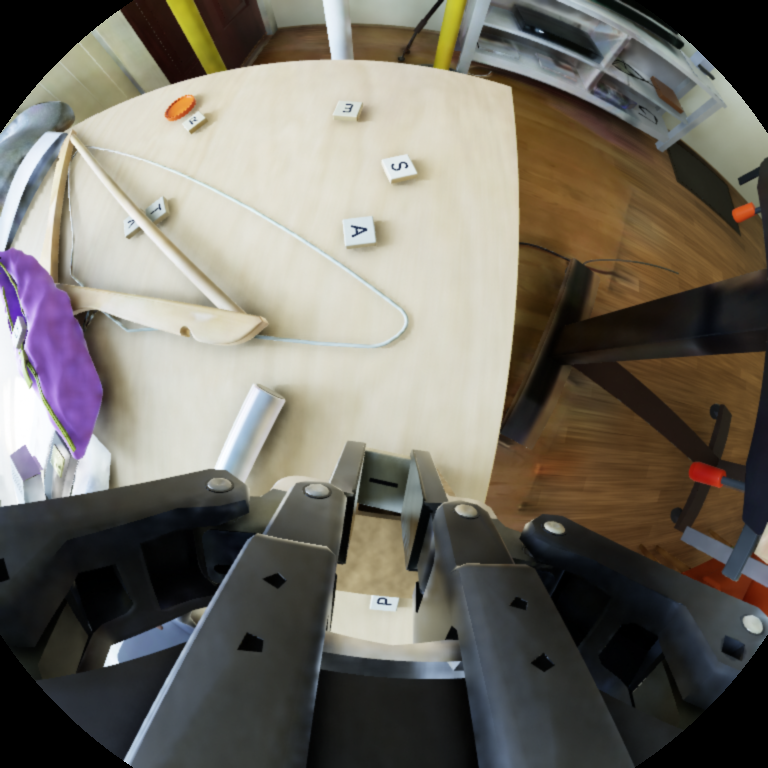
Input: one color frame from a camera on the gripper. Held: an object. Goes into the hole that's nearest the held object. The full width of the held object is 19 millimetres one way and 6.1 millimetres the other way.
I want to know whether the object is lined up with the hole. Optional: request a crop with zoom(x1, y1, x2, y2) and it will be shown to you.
zoom(300, 410, 450, 560)
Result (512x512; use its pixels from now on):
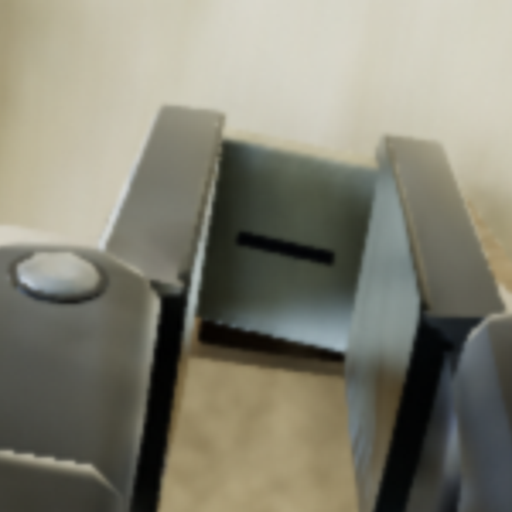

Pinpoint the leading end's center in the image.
(276, 327)

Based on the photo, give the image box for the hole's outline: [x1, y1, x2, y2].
[197, 313, 400, 369]

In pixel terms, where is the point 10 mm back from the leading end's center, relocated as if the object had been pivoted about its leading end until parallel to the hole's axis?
(293, 236)

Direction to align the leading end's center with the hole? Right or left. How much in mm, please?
right, 2 mm

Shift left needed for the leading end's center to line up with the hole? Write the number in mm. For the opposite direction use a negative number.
-2

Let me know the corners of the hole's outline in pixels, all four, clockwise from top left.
(200, 313), (391, 339), (400, 369), (197, 343)

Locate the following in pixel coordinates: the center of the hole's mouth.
(298, 342)

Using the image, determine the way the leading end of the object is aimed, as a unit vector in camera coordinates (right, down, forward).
[-0.16, 0.99, 0.00]

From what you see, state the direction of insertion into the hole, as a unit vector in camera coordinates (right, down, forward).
[-0.16, 0.99, 0.02]

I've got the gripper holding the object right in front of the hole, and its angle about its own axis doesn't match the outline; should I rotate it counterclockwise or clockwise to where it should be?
Rotate it 15° counterclockwise.

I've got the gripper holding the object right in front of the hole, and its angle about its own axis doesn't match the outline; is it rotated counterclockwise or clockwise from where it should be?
It's rotated 15° clockwise from where it should be.

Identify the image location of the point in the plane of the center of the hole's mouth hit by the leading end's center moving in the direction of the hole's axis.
(273, 349)

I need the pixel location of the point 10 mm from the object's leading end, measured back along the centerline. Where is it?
(292, 235)

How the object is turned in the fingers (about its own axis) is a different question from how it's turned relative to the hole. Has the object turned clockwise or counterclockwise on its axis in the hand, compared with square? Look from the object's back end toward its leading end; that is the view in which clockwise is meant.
clockwise

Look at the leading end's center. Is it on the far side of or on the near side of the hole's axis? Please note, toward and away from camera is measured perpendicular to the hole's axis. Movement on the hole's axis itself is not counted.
near side
